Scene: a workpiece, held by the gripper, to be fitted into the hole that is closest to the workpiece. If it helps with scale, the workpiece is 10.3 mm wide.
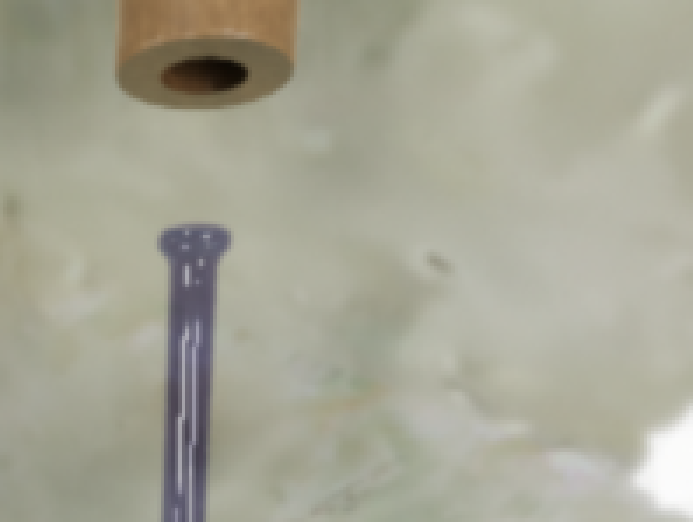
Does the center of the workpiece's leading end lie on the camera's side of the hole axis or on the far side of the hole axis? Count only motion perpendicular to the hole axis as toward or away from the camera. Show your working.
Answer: Leading end at [195, 227], hole at [204, 76]
Gap along the axis ≈ 15.5 mm
Pushed straight in, it lands at [202, 90]
Its miss has a component of 14.4 px away from the camera
Scale that way ≈ 3.17 px/mm
Offset = 14.4 / 3.17 = 4.5 mm
=> Far side
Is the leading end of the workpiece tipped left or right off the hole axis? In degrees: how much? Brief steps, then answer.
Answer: Leading end at [195, 227]
30 mm back along its center line: [186, 459]
If it were straight, that would be at [183, 459]
The difference has a component of 2.4 px right
At about 6.78 px/mm, that's 2.4 / 6.78 = 0.4 mm
Its back end leans asin(0.4 / 30) = 1° that way, so its leading end points left
=> Left, 1 degree
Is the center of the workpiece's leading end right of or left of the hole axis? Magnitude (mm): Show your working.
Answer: Leading end at [195, 227], hole at [204, 76]
Gap along the axis ≈ 15.5 mm
Pushed straight in, it lands at [202, 90]
Its miss has a component of 1.4 px left
Scale that way ≈ 7.9 px/mm
Offset = 1.4 / 7.9 = 0.2 mm
=> Left, 0.2 mm
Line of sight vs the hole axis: 71 degrees
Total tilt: 1 degree
